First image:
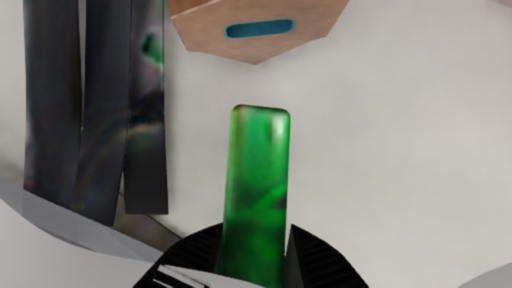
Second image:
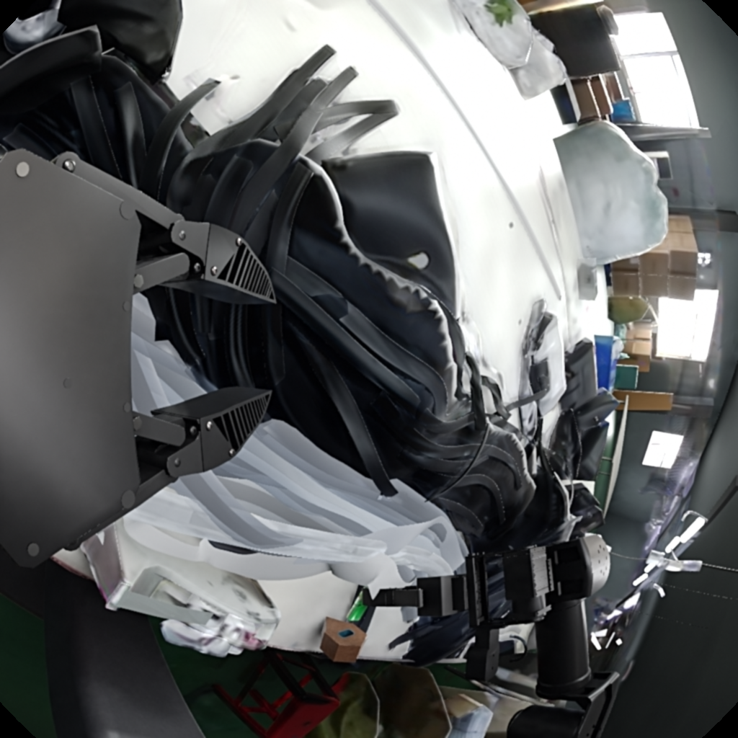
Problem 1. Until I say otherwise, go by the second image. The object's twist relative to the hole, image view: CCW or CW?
CW
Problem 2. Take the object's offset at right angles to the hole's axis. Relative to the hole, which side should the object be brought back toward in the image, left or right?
Left
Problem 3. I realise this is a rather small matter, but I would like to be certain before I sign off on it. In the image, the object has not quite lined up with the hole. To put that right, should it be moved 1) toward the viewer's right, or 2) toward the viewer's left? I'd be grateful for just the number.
2
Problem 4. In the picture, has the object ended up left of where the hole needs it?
No
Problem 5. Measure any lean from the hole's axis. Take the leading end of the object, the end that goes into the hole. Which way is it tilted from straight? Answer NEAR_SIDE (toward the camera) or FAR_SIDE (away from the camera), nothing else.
NEAR_SIDE
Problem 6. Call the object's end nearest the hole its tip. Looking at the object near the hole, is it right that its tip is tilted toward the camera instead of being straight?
Yes
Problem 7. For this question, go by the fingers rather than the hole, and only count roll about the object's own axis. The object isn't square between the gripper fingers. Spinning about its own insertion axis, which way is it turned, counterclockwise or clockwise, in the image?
clockwise
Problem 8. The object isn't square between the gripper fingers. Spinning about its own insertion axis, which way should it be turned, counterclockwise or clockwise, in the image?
counterclockwise
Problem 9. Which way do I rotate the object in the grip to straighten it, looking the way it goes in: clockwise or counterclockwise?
counterclockwise
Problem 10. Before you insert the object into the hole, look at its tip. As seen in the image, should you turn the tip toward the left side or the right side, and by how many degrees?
The right side, 11 degrees
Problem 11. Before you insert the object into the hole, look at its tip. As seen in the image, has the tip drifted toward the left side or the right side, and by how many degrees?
The left side, 11 degrees
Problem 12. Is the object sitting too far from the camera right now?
Yes
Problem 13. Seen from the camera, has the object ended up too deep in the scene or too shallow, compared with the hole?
Too deep
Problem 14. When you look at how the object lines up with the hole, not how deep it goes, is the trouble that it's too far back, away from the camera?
Yes
